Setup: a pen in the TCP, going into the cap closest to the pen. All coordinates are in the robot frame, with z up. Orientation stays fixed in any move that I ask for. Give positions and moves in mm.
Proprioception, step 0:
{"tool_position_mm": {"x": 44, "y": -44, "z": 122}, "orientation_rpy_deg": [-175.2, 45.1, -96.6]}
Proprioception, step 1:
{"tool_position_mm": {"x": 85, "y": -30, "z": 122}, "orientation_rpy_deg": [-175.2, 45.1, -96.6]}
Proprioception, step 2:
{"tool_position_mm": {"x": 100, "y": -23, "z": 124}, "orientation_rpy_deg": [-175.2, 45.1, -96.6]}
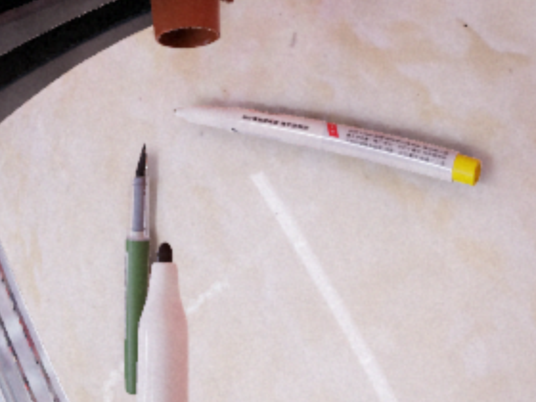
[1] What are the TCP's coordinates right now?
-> {"x": 100, "y": -23, "z": 124}
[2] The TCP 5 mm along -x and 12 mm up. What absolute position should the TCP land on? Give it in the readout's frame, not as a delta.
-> {"x": 95, "y": -23, "z": 136}
